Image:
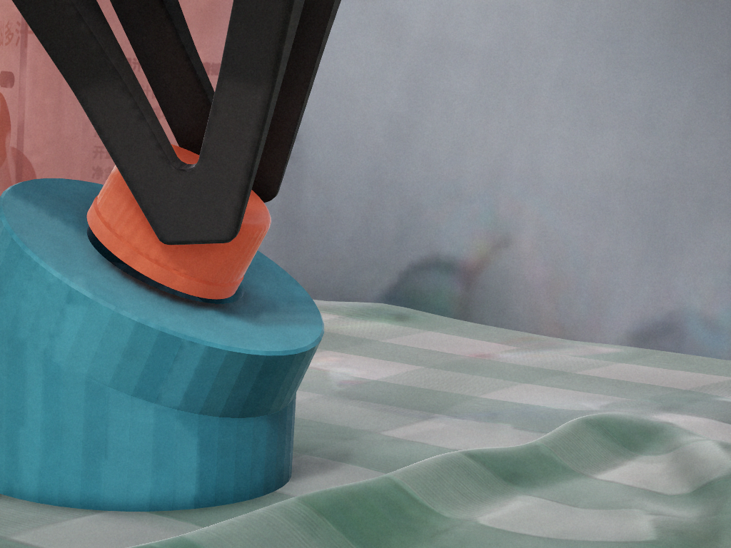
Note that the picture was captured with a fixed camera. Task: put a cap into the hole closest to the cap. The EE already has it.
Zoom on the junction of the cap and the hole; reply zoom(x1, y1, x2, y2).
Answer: zoom(0, 160, 300, 460)
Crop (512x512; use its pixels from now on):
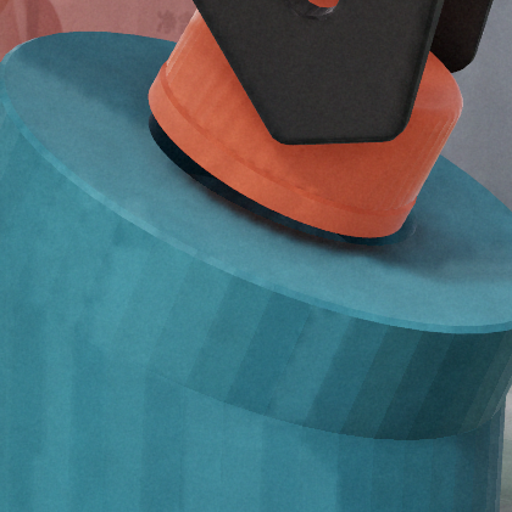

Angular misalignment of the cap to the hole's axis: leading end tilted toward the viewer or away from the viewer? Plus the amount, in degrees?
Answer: away, 1.1°

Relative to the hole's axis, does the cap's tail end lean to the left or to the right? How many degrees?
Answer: right, 5.1°

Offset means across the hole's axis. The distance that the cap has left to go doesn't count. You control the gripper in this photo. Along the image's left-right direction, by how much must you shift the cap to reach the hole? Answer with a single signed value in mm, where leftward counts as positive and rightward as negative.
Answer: -1.4 mm

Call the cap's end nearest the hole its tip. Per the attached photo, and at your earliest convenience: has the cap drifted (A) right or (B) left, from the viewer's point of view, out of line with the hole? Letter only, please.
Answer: B

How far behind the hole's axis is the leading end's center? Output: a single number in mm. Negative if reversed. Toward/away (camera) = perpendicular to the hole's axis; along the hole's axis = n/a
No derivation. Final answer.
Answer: -5.9

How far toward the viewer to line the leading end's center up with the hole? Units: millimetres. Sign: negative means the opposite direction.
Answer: -5.9
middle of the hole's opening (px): [284, 171]
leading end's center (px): [278, 154]
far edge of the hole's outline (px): [302, 129]
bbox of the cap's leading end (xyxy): [149, 75, 404, 237]
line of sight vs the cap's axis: 69.7°
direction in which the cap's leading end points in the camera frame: [-0.49, 0.82, 0.30]
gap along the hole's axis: 3.7 mm
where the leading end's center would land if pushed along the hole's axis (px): [266, 182]
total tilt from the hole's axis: 5.2°
